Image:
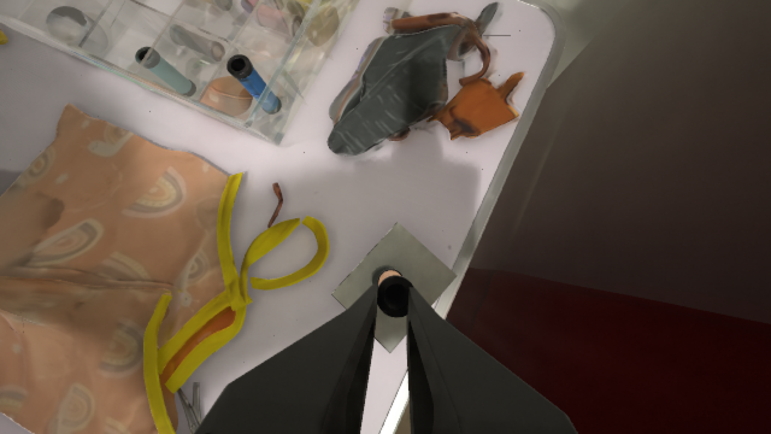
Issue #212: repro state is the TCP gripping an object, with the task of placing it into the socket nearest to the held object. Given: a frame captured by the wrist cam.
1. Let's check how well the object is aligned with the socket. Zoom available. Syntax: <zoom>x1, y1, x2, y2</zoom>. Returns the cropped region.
<zoom>310, 220, 440, 350</zoom>
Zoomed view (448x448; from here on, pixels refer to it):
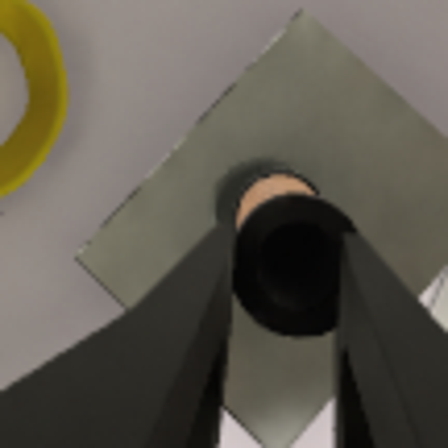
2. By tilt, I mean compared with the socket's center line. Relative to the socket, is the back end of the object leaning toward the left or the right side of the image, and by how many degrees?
Toward the right side, 2 degrees
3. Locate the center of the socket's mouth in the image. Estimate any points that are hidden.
(262, 215)
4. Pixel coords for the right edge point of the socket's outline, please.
(318, 215)
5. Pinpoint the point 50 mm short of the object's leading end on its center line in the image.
(286, 249)
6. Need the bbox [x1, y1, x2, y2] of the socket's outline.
[206, 158, 318, 274]
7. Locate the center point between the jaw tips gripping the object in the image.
(286, 267)
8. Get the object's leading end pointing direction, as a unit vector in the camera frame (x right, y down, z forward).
[0.00, 0.18, 0.98]
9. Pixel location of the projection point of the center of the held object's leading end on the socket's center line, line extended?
(261, 218)
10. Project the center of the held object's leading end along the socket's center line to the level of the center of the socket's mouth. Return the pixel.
(279, 213)
